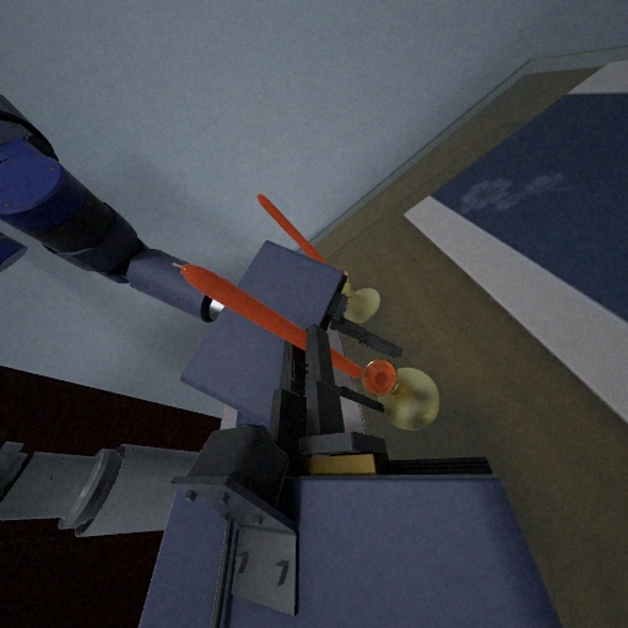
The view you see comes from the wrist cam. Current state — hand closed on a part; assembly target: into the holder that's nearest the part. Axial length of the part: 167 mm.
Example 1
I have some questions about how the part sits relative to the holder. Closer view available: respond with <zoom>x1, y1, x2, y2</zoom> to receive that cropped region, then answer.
<zoom>310, 330, 440, 460</zoom>
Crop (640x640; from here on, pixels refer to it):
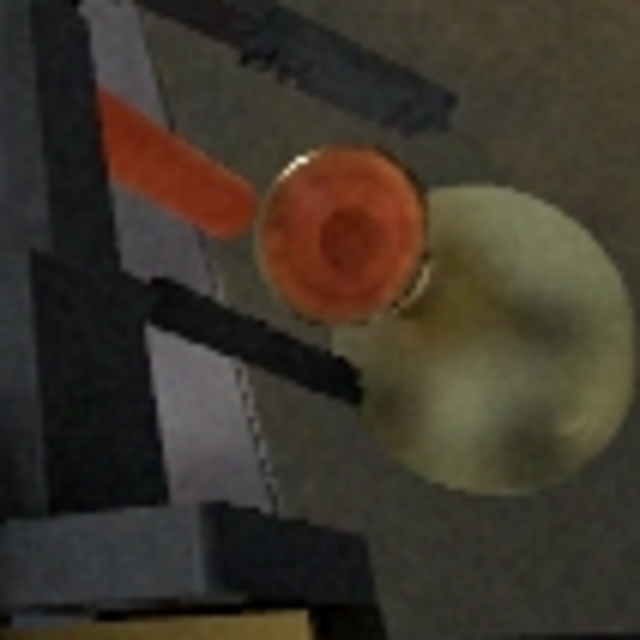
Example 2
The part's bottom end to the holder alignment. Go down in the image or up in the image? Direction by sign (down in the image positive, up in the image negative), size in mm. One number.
-8.1
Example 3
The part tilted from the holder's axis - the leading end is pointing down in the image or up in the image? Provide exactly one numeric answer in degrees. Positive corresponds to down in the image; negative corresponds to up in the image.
-1
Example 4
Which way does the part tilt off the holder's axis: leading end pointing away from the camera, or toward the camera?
away
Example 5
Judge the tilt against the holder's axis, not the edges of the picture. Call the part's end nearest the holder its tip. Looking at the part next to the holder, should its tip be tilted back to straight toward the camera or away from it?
Its tip should be tilted back toward the camera.
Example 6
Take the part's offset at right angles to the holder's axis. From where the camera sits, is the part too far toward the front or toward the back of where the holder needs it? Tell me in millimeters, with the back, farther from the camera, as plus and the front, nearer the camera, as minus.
+12.2 mm
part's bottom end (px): [230, 208]
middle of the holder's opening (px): [337, 230]
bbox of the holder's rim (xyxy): [263, 152, 418, 313]
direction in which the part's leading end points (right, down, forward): [0.56, 0.44, 0.70]
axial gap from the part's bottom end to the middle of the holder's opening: 14.0 mm
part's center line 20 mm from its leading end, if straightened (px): [173, 170]
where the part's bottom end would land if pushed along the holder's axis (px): [266, 232]
